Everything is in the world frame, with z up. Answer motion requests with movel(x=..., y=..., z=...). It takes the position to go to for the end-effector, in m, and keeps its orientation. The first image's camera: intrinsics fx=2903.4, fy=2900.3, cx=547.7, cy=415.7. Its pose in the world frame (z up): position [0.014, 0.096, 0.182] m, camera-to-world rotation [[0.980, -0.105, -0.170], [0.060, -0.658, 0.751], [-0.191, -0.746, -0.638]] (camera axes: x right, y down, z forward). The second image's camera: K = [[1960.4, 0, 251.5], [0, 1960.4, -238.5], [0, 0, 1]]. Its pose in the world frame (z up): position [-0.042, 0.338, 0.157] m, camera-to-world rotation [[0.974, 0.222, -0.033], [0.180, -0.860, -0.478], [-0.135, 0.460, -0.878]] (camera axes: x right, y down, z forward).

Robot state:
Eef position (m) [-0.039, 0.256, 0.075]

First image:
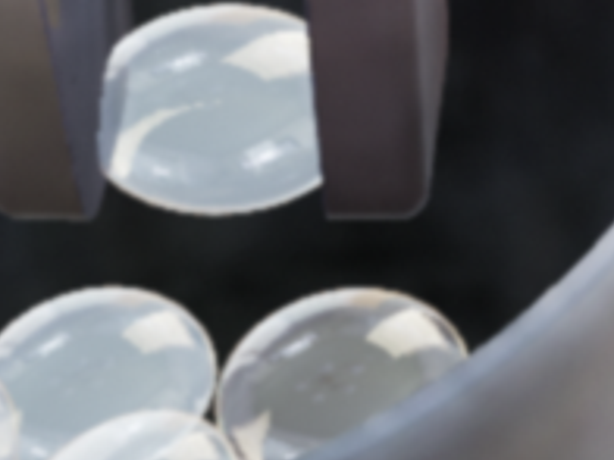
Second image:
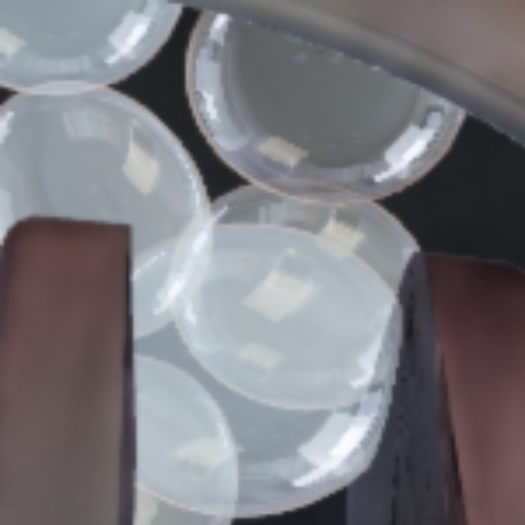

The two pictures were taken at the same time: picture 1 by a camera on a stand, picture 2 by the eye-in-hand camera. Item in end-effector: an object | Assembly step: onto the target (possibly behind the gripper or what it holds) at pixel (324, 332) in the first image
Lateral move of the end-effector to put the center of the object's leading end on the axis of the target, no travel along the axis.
movel(x=-0.037, y=0.257, z=0.075)
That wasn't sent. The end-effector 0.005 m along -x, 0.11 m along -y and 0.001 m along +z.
movel(x=-0.044, y=0.146, z=0.076)
